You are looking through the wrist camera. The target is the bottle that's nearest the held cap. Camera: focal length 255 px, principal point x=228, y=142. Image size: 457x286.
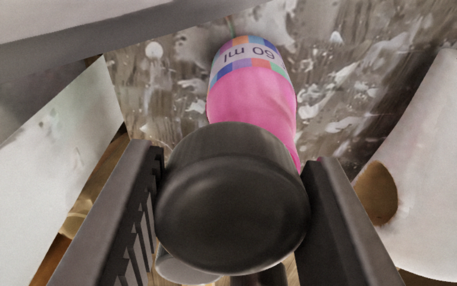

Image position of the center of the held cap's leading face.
x=230, y=179
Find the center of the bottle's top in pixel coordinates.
x=257, y=171
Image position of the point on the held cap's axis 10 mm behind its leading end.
x=231, y=204
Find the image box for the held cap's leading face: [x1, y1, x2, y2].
[166, 120, 294, 226]
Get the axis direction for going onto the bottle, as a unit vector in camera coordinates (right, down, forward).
[0.01, -0.64, 0.77]
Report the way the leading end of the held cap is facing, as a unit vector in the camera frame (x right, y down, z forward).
[-0.01, -0.46, 0.89]
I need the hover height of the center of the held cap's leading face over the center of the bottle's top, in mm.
10.6 mm
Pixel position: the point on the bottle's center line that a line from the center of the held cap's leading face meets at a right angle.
x=259, y=197
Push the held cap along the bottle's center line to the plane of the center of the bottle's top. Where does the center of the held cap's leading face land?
x=230, y=154
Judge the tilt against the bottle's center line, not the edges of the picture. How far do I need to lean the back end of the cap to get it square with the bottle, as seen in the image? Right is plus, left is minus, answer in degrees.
-2°
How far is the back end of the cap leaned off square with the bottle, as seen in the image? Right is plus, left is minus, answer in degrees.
2°
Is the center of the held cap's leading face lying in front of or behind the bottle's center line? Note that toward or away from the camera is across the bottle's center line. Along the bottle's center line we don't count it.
in front
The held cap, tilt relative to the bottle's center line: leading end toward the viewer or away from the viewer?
away
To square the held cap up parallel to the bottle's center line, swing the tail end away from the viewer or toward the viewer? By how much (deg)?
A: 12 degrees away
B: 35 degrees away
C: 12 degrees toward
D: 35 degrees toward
A
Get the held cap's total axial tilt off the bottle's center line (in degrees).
12 degrees
